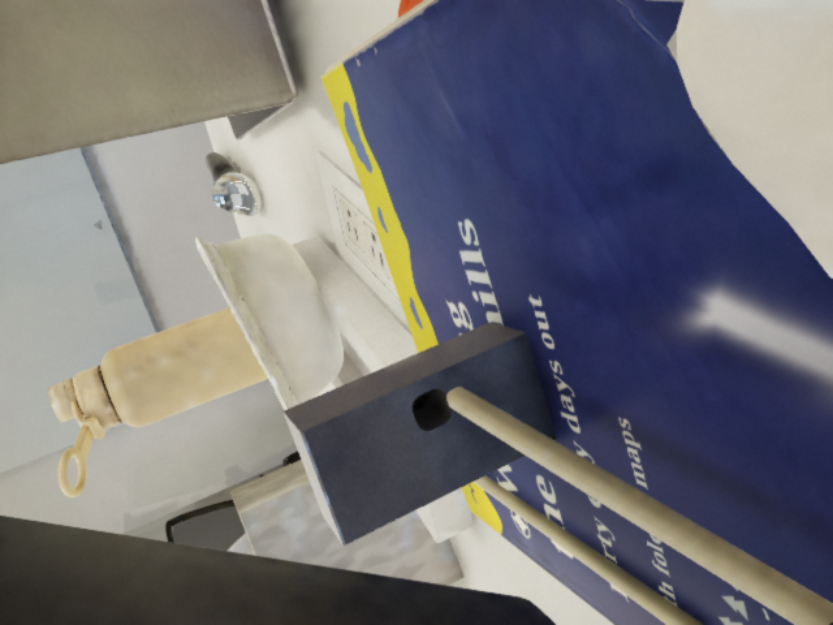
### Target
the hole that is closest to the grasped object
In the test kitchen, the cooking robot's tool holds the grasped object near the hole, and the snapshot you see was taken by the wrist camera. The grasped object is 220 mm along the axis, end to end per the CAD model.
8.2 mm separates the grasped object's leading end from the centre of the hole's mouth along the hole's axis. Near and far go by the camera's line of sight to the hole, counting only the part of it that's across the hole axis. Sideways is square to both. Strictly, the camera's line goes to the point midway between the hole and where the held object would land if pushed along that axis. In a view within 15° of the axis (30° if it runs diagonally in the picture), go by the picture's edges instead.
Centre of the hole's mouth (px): [432, 409]
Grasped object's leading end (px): [456, 397]
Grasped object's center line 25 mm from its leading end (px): [510, 430]
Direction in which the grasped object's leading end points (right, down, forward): [-0.43, -0.19, 0.88]
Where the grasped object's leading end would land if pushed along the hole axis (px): [443, 390]
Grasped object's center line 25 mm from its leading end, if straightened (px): [503, 423]
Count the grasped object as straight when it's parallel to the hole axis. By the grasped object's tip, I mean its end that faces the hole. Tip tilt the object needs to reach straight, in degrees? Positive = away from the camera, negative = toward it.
+6°
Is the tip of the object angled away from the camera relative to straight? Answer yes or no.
no
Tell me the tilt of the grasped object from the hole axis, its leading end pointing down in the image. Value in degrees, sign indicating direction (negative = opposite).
-1
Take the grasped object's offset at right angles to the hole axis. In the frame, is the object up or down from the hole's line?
It's up from the line in the frame.
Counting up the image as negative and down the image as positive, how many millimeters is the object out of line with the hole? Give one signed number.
-5.8 mm
